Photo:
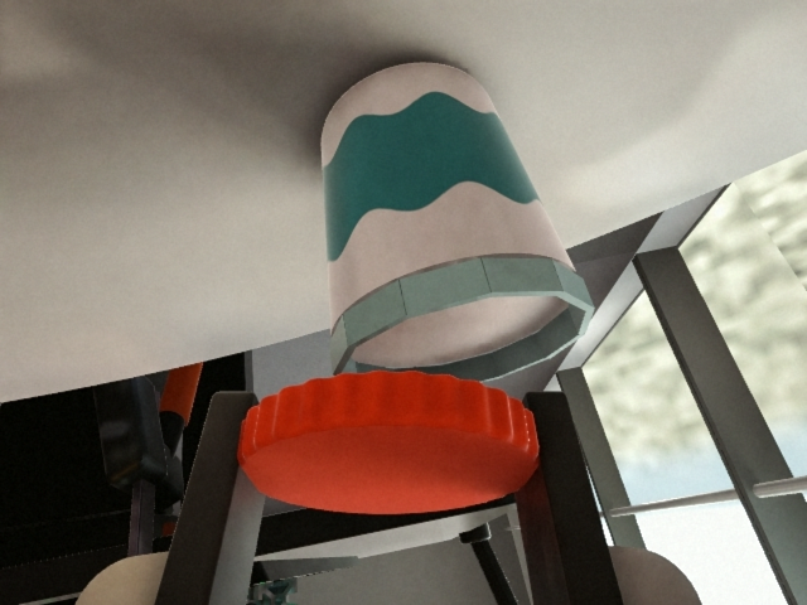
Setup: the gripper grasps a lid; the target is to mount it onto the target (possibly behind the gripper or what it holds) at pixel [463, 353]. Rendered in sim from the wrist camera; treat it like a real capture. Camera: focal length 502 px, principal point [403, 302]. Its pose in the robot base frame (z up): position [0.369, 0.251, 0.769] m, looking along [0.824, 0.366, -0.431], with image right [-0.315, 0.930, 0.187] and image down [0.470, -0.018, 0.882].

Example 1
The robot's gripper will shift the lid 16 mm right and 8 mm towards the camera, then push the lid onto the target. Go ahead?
Not yet. Swing the lid's tail end 9° right and 11° away from the camera, pivoting on its leading end. Then make that move, and guide it straight on.
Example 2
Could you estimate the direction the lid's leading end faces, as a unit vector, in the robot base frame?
[0.10, 0.21, -0.97]
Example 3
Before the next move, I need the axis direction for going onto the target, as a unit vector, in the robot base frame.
[0.00, 0.00, -1.00]
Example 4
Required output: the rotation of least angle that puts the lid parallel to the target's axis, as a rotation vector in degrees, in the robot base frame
[-12, 6, 0]
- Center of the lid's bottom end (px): [389, 435]
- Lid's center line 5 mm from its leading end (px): [389, 463]
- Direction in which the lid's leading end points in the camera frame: [-0.02, -0.81, 0.58]
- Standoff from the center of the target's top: 10 mm
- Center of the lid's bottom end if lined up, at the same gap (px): [477, 407]
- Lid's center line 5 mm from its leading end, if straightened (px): [394, 463]
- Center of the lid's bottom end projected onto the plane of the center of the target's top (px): [380, 384]
